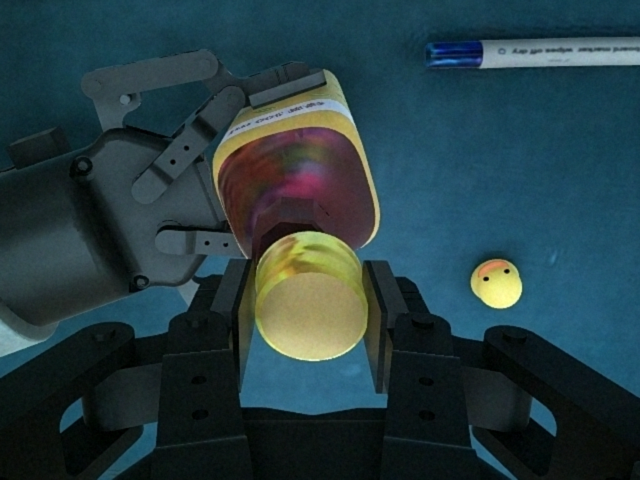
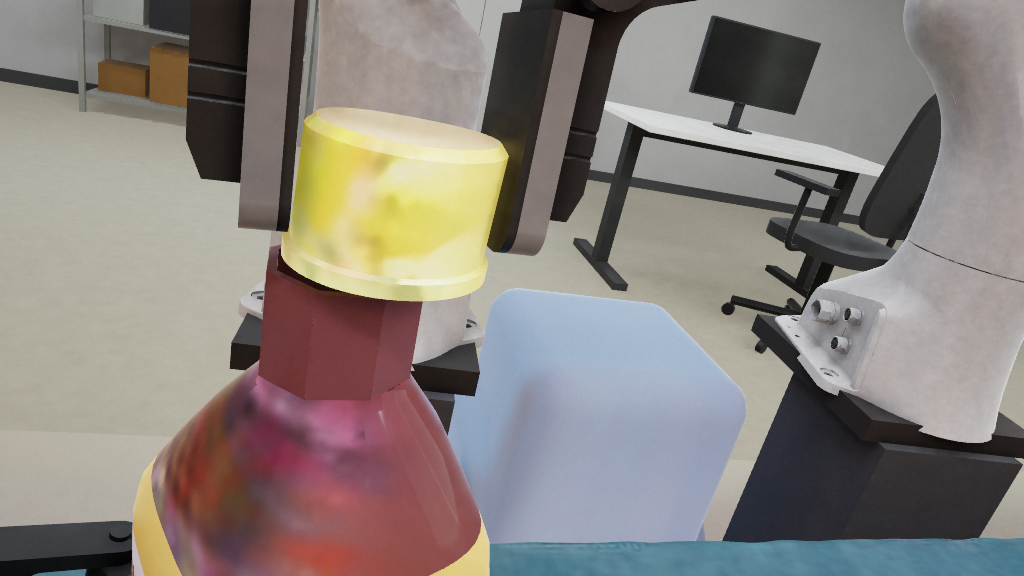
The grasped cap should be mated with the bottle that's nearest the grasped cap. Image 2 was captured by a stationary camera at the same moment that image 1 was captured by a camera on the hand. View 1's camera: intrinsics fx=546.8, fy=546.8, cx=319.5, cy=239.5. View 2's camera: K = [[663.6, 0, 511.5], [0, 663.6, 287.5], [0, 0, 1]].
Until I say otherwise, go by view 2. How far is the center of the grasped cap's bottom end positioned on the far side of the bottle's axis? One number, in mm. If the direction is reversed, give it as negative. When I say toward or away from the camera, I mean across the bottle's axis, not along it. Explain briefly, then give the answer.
View 2: leading end at (385, 263), bottle at (347, 264)
View 1: leading end at (309, 279), bottle at (292, 256)
Let g be the gap along the axis, d the offset away from view 2's camera, and s the offset to the right in view 2
s ≈ 6.3 mm
In view 2 it looks 1.1 mm out along the axis: 0.93 g + 0.37 d - 0.01 s = 1.1
In view 1 it looks 6.6 mm out along the axis: 0.44 g - 0.89 d + 0.12 s = 6.6
Solving: g = 3.2 mm, d = -5.0 mm
Answer: -5.0
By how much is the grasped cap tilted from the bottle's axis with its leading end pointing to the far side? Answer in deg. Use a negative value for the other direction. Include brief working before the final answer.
If it were straight, the grasped cap would be seen about 69° from end-on
It's seen about 70° from end-on
Its rear end leans 70 - 69 = 1° to the far side, so its leading end points to the near side
Answer: -1
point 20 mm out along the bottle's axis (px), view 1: (290, 288)
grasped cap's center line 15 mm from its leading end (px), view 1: (310, 303)
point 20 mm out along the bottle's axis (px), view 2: (362, 151)
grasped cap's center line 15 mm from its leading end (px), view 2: (400, 175)
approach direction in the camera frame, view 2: [-0.21, 0.91, 0.36]
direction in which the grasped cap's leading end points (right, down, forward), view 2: [-0.22, 0.91, 0.35]
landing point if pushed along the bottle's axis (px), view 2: (383, 281)
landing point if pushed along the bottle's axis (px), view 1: (309, 274)
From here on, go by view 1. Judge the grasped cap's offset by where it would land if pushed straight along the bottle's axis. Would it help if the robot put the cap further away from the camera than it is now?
No
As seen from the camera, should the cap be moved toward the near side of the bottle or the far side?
near
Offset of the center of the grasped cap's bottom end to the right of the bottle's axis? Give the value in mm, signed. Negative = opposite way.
5.3
